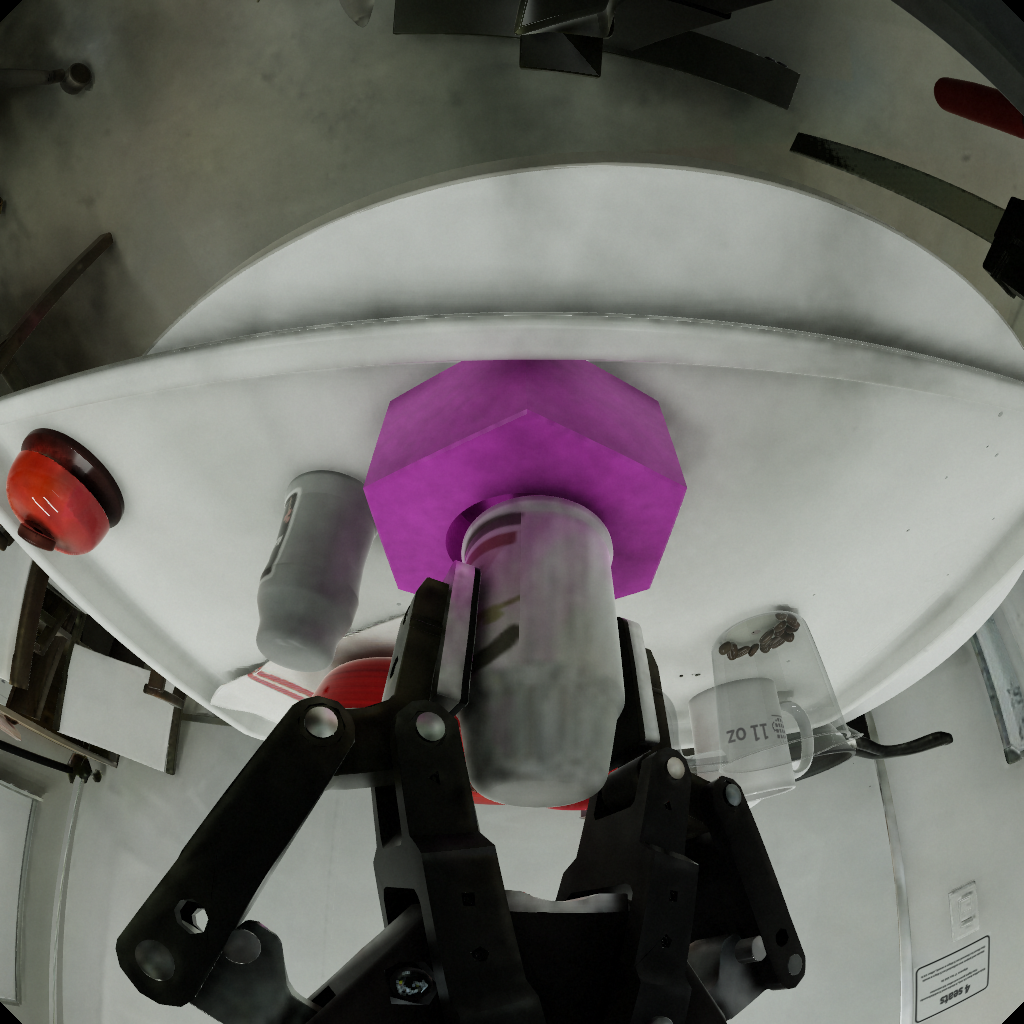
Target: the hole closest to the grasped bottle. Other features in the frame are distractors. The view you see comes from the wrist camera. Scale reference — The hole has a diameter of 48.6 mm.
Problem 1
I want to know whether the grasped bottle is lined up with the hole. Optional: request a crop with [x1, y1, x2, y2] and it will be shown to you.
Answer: [340, 340, 840, 840]
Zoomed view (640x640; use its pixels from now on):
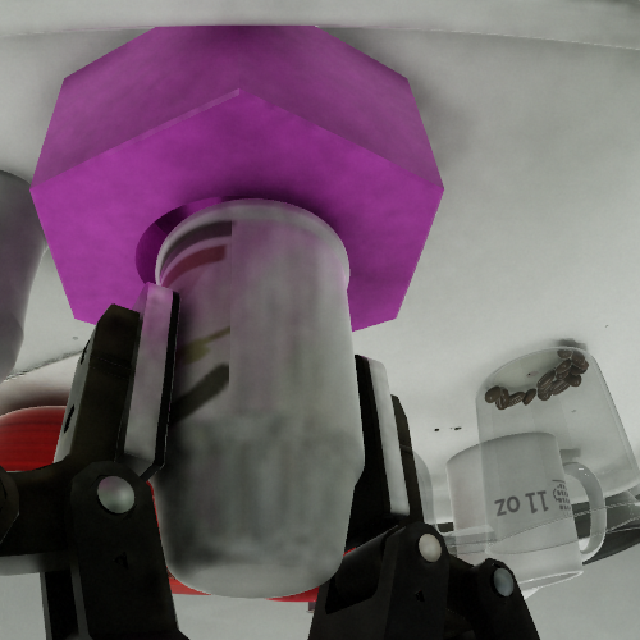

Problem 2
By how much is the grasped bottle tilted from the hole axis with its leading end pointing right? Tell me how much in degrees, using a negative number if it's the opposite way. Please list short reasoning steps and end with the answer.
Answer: Leading end at x=252, y=272
50 mm back along its center line: x=253, y=470
If it were straight, that would be at x=257, y=485
The difference has a component of 3.8 px left
At about 5.51 px/mm, that's 3.8 / 5.51 = 0.7 mm
Its back end leans asin(0.7 / 50) = 1° that way, so its leading end points right
Answer: +1

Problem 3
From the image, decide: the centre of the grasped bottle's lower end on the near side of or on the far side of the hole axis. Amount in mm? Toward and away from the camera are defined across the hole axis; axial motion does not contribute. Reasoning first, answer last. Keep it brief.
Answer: Leading end at x=252, y=272, hole at x=236, y=265
Gap along the axis ≈ 5.3 mm
Pushed straight in, it lands at x=251, y=253
Its miss has a component of 11.4 px to the near side
Scale that way ≈ 2.57 px/mm
Offset = 11.4 / 2.57 = 4.4 mm
Answer: 4.4 mm to the near side

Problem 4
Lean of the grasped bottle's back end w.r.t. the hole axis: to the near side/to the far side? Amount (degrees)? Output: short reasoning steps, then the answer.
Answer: If it were straight, the grasped bottle would be seen about 54° from end-on
It's seen about 45° from end-on
Its back end leans 54 - 45 = 9° to the near side, so its leading end points to the far side
Answer: 9 deg to the near side

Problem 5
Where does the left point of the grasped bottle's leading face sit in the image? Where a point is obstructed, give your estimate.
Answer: x=157, y=272

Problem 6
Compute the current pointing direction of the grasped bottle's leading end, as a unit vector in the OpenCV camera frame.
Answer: [0.03, -0.64, 0.77]

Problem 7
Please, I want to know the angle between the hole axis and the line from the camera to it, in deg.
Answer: 53

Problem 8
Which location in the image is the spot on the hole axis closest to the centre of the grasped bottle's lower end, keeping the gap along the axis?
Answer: x=236, y=283
